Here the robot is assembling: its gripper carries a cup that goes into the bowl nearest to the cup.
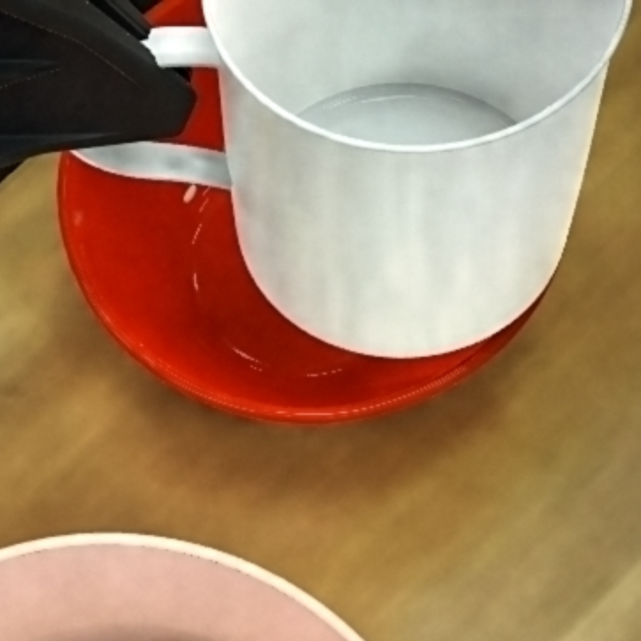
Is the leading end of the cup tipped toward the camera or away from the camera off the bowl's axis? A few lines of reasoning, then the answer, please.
If it were straight, the cup would be seen about 26° from end-on
It's seen about 32° from end-on
Its top leans 32 - 26 = 6° away from the camera, so its leading end points toward the camera
Answer: Toward
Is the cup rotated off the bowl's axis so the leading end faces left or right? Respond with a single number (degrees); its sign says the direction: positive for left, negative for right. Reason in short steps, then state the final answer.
Leading end at [399, 221]
50 mm back along its center line: [408, 77]
If it were straight, that would be at [412, 100]
The difference has a component of 5.2 px left
At about 5.49 px/mm, that's 5.2 / 5.49 = 0.9 mm
Its top leans asin(0.9 / 50) = 1° that way, so its leading end points right
Answer: -1
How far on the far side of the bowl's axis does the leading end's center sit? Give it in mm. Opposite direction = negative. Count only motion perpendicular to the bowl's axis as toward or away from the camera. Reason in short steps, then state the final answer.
Leading end at [399, 221], bowl at [309, 178]
Gap along the axis ≈ 7.5 mm
Pushed straight in, it lands at [397, 237]
Its miss has a component of 55.4 px toward the camera
Scale that way ≈ 4.23 px/mm
Offset = 55.4 / 4.23 = 13.1 mm
Answer: -13.1
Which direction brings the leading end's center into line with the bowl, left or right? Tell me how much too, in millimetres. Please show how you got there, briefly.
Leading end at [399, 221], bowl at [309, 178]
Gap along the axis ≈ 7.5 mm
Pushed straight in, it lands at [397, 237]
Its miss has a component of 91.6 px right
Scale that way ≈ 4.74 px/mm
Offset = 91.6 / 4.74 = 19.3 mm
Answer: 19.3 mm left
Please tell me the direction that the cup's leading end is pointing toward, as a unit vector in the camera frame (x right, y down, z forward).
[0.11, 0.44, 0.89]
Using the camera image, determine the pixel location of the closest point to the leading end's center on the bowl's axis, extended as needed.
[309, 162]
